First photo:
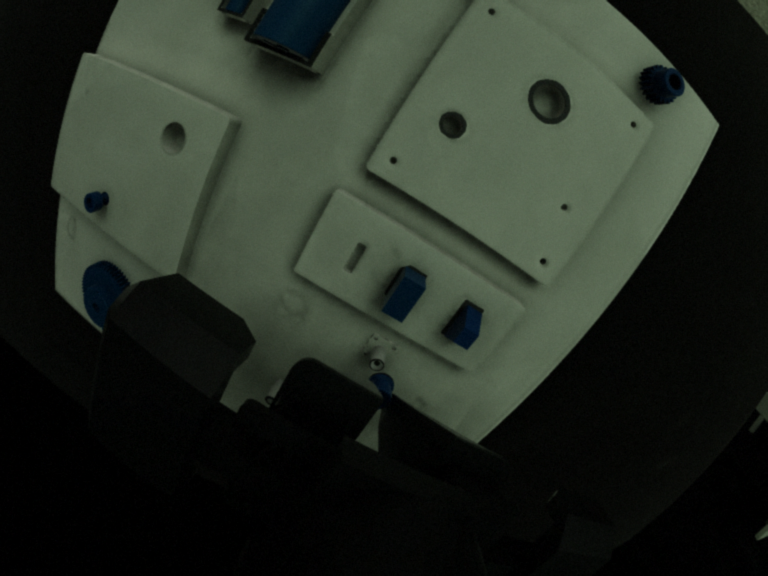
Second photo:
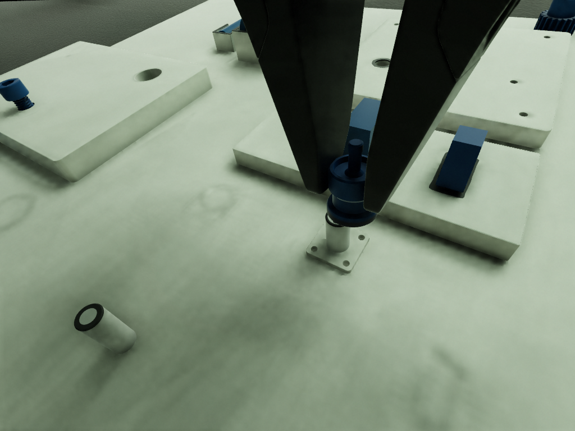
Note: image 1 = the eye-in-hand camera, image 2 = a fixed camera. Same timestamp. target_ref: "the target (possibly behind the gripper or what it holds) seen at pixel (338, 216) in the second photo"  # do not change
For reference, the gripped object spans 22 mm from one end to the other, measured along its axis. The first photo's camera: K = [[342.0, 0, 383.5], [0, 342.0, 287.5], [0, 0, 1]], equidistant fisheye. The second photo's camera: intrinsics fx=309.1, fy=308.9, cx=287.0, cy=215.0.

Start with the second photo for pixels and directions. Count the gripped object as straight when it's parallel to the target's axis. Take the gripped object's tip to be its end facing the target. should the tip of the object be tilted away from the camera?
yes
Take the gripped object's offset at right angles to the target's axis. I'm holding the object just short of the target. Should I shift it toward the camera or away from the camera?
I should shift it away from the camera.
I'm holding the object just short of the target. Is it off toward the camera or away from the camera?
It's off toward the camera.
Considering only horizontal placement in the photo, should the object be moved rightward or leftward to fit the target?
It should be moved leftward.
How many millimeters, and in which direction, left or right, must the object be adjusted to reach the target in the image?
4 mm, left
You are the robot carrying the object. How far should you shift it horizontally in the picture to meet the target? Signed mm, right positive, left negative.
-4 mm
